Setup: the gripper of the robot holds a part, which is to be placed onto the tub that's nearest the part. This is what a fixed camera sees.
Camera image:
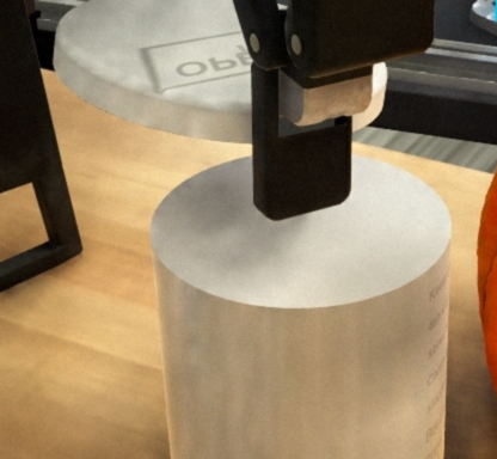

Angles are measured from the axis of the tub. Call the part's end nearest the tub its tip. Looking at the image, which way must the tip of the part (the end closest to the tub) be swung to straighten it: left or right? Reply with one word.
right
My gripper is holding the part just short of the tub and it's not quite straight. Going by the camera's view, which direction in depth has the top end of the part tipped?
Away from the camera
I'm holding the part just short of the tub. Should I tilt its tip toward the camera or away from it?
Away from the camera.
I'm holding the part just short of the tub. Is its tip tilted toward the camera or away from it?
Toward the camera.
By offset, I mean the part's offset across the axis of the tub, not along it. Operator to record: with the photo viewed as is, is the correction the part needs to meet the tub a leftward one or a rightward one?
Rightward
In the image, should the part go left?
No
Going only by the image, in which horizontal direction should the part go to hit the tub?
Rightward
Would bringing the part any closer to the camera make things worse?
No
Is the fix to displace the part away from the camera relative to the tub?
No
